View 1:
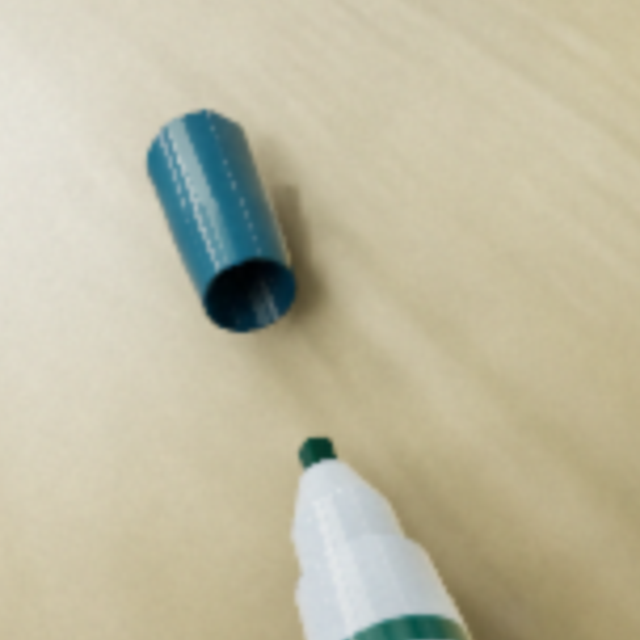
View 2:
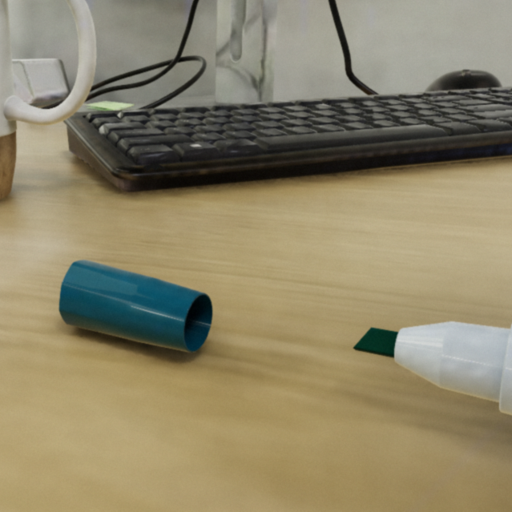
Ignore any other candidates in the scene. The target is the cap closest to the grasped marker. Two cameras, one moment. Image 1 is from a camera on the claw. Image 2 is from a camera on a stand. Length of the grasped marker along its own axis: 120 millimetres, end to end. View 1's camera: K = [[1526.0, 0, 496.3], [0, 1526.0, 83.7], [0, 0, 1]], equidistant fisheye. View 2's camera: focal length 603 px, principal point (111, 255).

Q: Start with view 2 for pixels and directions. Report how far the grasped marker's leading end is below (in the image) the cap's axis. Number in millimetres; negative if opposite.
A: -4
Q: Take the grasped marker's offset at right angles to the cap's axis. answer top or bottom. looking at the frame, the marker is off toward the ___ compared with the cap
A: top
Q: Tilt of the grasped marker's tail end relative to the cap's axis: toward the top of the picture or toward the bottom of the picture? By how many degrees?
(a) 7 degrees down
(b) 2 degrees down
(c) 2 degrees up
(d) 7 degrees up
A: c
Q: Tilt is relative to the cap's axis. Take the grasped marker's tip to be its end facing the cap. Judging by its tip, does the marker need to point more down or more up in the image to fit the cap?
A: up
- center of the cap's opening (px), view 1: (250, 295)
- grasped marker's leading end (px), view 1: (309, 443)
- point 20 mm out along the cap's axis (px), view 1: (287, 390)
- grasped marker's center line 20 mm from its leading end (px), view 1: (351, 558)
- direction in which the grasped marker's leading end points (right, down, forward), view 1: [-0.33, -0.49, 0.81]
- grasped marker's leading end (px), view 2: (355, 342)
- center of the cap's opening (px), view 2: (198, 322)
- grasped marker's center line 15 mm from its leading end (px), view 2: (442, 359)
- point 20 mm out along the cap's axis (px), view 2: (283, 344)
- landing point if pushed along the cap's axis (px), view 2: (200, 305)
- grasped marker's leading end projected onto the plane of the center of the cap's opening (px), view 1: (243, 275)
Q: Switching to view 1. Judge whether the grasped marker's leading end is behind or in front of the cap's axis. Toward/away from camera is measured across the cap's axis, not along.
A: in front
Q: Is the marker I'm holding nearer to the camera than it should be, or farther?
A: It's nearer than it should be.
